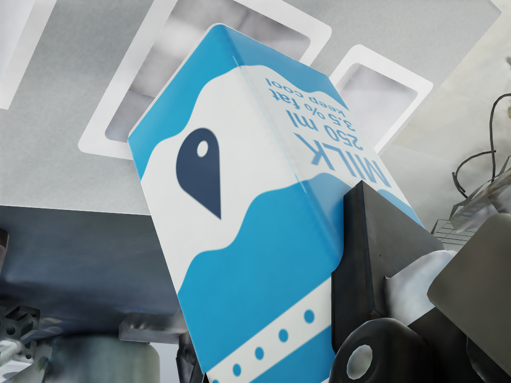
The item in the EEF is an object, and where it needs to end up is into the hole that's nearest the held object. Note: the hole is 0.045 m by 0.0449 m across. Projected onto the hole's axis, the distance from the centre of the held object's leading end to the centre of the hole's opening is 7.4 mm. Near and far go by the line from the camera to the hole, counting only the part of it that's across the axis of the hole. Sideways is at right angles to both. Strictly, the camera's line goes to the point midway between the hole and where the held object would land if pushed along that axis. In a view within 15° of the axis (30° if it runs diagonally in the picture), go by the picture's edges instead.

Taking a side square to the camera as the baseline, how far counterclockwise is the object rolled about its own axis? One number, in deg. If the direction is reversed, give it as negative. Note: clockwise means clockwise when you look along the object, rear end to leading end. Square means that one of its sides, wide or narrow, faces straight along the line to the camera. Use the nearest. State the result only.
34
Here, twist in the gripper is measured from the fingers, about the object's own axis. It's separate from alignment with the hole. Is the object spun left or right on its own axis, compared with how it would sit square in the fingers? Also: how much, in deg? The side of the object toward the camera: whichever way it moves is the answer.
0 degrees
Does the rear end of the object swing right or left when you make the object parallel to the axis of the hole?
Right
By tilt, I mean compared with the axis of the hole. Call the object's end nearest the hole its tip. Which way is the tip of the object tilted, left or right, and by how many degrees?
Right, 10 degrees
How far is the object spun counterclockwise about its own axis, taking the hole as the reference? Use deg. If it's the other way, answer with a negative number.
0
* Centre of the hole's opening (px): [213, 86]
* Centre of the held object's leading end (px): [226, 102]
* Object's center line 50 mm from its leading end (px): [305, 267]
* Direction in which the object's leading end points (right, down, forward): [-0.36, -0.77, 0.53]
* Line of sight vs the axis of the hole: 46 degrees
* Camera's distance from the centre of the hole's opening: 14.4 cm
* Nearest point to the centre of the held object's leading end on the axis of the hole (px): [226, 102]
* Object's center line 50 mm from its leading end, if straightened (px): [340, 245]
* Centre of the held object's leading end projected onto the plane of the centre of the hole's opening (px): [213, 86]
